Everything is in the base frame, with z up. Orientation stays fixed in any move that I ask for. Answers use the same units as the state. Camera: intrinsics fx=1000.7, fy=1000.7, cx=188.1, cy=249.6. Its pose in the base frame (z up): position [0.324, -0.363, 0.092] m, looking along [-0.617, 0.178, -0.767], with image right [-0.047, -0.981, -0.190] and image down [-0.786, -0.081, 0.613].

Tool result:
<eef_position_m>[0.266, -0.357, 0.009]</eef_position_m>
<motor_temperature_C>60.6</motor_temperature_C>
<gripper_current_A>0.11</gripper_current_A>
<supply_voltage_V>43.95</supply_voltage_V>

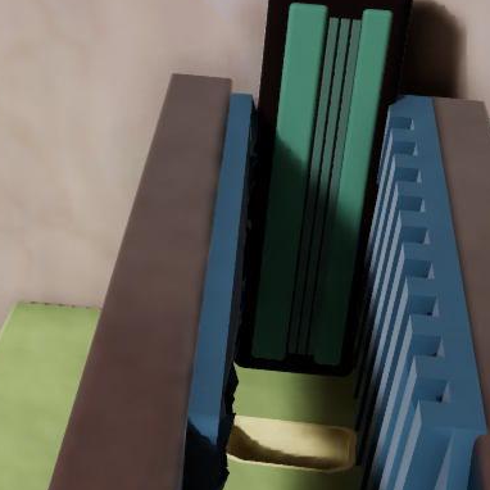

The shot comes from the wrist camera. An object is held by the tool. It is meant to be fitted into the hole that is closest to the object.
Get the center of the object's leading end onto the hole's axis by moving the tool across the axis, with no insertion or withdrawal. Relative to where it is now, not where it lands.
[0.000, 0.000, 0.003]
